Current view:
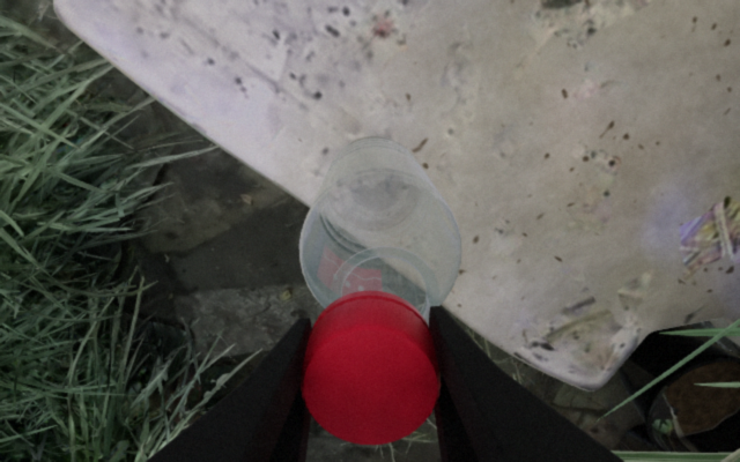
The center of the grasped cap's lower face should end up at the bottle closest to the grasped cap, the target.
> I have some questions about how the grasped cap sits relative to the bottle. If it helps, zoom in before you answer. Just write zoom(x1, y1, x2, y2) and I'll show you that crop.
zoom(260, 200, 480, 420)
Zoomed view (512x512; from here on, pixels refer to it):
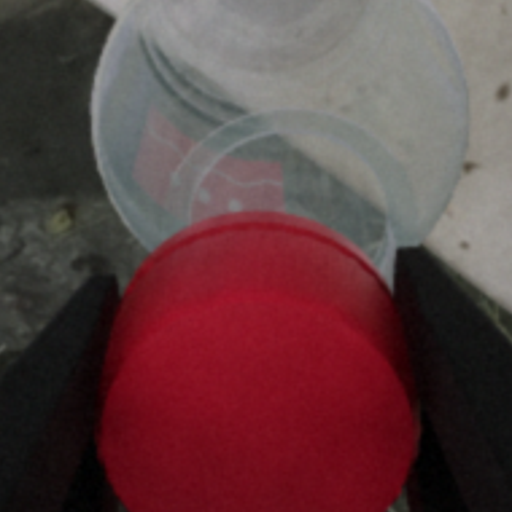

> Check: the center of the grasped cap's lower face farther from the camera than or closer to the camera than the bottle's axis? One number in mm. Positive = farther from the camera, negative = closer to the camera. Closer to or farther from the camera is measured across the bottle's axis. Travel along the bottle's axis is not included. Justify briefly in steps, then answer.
Leading end at [257, 341], bottle at [295, 295]
Gap along the axis ≈ 3.5 mm
Pushed straight on, it lands at [257, 324]
Its miss has a component of 27.0 px farther from the camera
Scale that way ≈ 7.68 px/mm
Offset = 27.0 / 7.68 = 3.5 mm
Answer: 3.5

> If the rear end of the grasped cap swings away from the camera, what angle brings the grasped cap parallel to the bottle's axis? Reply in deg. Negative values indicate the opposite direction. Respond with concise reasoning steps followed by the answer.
If it were straight, the grasped cap would be seen about 33° from end-on
It's seen about 31° from end-on
Its rear end leans 33 - 31 = 2° closer to the camera, so its leading end points farther from the camera
Answer: 2
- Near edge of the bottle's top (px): [291, 194]
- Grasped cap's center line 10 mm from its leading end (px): [257, 393]
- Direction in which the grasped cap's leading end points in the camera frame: [0.01, -0.28, 0.96]
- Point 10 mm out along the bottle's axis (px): [300, 345]
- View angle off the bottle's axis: 31 degrees
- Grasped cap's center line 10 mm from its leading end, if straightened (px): [258, 396]
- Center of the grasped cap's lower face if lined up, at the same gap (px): [297, 311]
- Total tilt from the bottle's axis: 2 degrees
